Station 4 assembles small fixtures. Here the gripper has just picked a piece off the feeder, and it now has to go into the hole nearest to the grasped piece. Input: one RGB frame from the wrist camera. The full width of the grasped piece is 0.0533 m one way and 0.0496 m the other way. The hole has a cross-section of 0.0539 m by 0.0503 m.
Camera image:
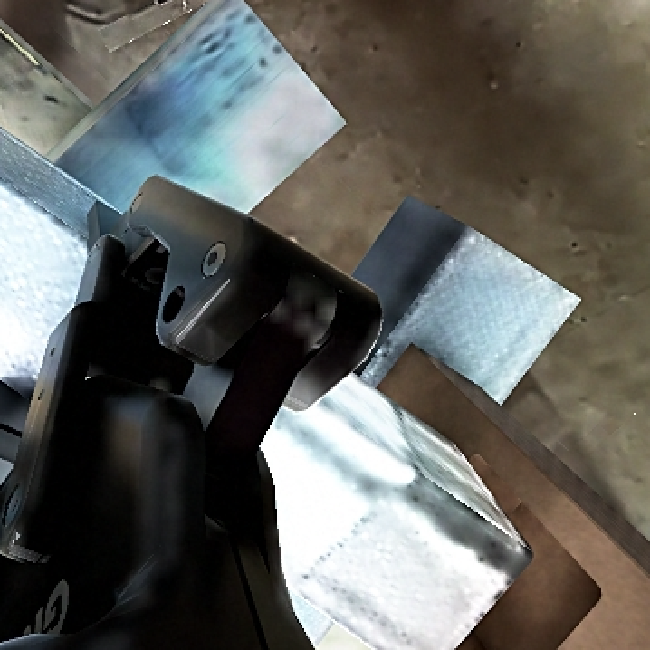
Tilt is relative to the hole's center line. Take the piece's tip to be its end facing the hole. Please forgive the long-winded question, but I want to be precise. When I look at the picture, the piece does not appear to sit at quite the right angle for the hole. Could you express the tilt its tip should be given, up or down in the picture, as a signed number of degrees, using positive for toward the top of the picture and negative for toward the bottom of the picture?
+6°

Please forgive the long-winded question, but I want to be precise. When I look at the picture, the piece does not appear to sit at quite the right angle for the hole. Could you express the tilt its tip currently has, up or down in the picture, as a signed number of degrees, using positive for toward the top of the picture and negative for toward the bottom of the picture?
-6°

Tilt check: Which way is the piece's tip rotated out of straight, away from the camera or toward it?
The tip is rotated 11° toward the camera.

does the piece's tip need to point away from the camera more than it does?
yes

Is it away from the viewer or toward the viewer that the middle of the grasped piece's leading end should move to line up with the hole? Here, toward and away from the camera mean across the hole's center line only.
toward

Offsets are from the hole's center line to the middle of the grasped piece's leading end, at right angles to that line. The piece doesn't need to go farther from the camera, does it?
No, it doesn't.
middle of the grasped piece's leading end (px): (437, 548)
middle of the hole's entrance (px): (480, 573)
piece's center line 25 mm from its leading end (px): (374, 503)
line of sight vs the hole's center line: 37°
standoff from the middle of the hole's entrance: 14.5 mm
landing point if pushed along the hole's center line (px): (468, 564)
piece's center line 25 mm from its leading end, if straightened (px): (382, 517)
